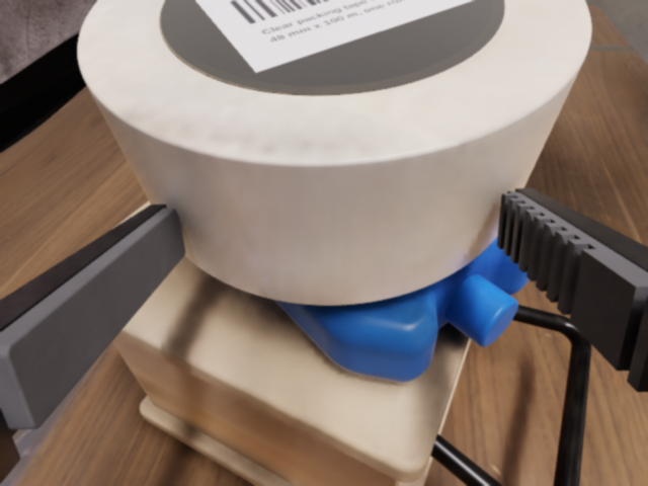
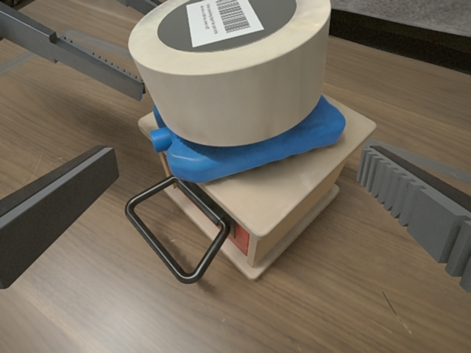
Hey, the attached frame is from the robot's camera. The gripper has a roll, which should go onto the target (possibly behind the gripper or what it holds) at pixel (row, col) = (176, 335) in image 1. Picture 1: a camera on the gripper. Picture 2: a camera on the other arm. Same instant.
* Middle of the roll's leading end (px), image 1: (334, 149)
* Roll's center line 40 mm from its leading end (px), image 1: (331, 30)
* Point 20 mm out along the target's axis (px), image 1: (334, 126)
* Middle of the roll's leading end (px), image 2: (237, 86)
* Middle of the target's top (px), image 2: (245, 105)
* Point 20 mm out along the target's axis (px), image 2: (246, 82)
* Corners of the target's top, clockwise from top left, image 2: (151, 93), (297, 60), (346, 118), (173, 166)
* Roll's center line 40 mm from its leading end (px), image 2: (227, 29)
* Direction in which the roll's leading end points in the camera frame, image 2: [0.16, 0.60, 0.78]
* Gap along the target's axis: 15.1 mm
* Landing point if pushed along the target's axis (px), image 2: (237, 103)
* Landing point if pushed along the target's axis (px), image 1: (335, 186)

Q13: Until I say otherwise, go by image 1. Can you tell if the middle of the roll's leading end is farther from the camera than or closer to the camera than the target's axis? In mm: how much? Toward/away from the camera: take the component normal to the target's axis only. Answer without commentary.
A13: Closer, 6.3 mm

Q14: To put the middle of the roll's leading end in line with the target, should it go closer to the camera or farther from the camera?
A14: Farther

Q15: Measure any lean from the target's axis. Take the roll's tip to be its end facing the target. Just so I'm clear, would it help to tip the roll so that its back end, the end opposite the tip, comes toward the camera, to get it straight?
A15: No

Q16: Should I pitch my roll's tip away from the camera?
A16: No.

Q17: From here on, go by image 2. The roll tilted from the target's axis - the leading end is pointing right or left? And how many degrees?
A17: Right, 10°
